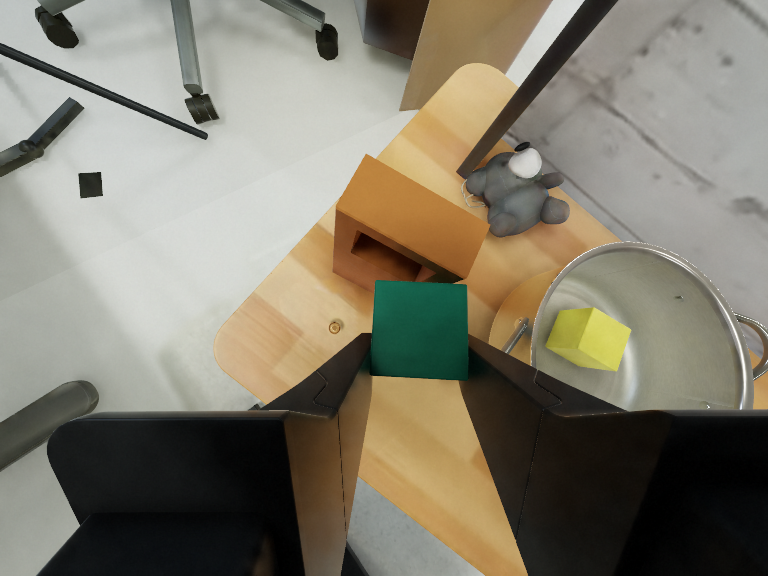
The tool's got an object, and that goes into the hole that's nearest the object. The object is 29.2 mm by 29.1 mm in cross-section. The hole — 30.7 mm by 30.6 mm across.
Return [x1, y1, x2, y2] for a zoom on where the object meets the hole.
[320, 190, 610, 480]
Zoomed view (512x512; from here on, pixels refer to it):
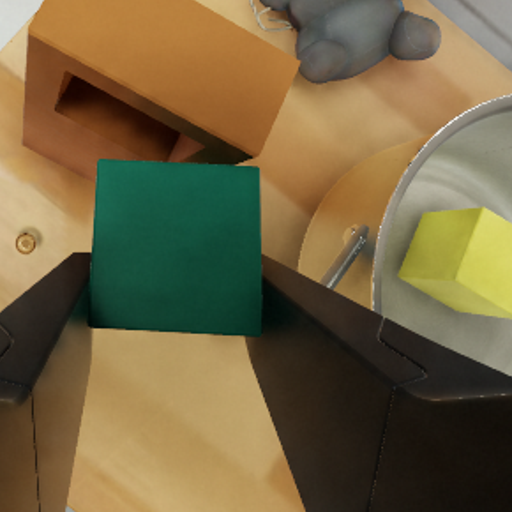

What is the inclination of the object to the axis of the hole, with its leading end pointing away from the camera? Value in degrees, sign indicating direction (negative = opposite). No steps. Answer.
2.3

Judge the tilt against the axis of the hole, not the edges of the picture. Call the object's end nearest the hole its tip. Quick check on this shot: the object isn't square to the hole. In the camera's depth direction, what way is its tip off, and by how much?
Away from the camera, 2.3°

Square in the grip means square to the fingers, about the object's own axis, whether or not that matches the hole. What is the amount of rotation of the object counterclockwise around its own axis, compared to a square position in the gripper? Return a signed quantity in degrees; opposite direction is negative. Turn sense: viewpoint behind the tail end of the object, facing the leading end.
0.2

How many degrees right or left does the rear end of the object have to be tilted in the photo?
23.1° left.

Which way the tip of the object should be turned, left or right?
It should be turned to the right.

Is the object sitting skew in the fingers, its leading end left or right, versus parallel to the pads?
right

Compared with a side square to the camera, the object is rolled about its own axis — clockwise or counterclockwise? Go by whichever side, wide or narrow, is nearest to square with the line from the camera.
clockwise

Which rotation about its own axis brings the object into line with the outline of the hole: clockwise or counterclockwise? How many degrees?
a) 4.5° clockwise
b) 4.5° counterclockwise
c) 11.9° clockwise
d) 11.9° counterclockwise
c

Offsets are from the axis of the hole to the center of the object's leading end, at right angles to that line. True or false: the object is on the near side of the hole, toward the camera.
True
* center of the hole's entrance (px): (121, 126)
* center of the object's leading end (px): (170, 179)
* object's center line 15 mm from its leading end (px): (168, 253)
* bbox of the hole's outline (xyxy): [53, 69, 206, 169]
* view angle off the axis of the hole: 73.6°
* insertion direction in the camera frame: [0.44, -0.88, 0.20]
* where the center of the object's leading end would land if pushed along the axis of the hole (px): (184, 149)
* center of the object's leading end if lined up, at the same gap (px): (107, 154)
